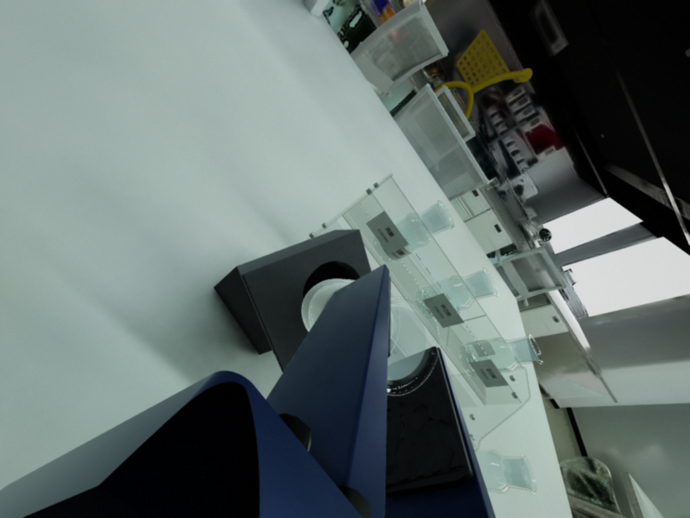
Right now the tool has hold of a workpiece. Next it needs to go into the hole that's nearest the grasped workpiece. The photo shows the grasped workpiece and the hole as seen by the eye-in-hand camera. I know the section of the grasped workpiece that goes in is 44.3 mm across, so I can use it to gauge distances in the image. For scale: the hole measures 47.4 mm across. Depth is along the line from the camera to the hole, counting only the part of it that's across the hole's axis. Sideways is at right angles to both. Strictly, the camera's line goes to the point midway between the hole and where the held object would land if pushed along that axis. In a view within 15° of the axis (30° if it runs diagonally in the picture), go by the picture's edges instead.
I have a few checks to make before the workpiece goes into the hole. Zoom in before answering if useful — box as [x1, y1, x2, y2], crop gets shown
[240, 210, 470, 440]
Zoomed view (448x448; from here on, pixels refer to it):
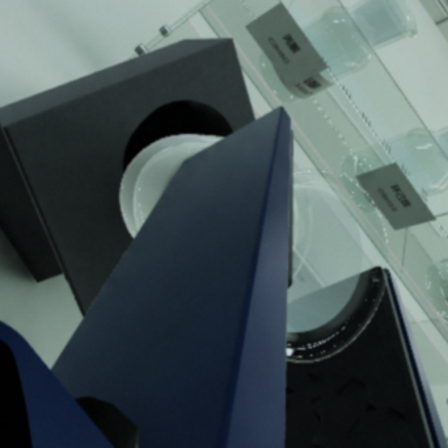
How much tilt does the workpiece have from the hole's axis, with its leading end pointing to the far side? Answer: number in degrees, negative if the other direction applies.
11
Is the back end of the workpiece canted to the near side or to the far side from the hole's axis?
near side
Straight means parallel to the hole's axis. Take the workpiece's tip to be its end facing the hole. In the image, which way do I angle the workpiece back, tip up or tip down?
Tip up
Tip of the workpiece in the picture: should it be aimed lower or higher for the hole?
higher
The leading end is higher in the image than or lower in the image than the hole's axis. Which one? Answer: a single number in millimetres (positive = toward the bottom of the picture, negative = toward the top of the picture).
10.6
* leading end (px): [179, 194]
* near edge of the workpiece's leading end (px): [127, 165]
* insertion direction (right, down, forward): [-0.45, -0.09, 0.89]
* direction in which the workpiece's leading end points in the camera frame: [-0.33, 0.05, 0.94]
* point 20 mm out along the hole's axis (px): [208, 176]
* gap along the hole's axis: 5.7 mm
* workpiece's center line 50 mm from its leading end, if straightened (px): [254, 246]
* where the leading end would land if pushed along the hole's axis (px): [173, 190]
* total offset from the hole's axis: 10.8 mm
